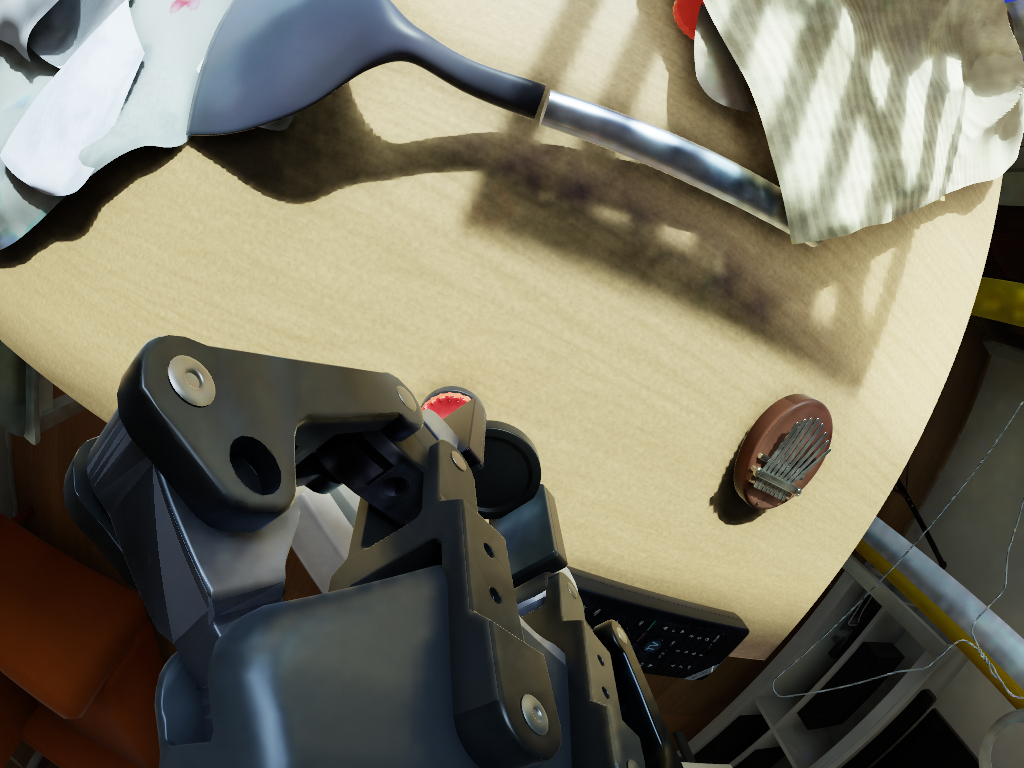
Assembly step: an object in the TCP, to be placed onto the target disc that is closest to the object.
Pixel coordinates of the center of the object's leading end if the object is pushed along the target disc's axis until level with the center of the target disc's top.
[484, 409]
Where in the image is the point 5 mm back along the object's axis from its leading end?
[488, 474]
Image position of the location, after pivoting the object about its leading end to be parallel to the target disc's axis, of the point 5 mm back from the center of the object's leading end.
[490, 473]
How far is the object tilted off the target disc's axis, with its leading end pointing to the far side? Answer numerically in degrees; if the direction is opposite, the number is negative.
-1
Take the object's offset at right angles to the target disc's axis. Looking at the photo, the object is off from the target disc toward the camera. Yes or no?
Yes
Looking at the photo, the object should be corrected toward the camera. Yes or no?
No
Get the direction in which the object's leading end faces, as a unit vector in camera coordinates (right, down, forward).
[-0.02, -0.28, 0.96]
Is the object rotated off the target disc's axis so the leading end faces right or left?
right
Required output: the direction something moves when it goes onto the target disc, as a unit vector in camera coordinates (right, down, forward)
[-0.09, -0.27, 0.96]
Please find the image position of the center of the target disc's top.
[450, 430]
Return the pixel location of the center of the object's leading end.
[489, 466]
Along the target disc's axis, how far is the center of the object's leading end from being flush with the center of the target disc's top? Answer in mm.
56.7 mm
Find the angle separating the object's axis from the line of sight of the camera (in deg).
27°
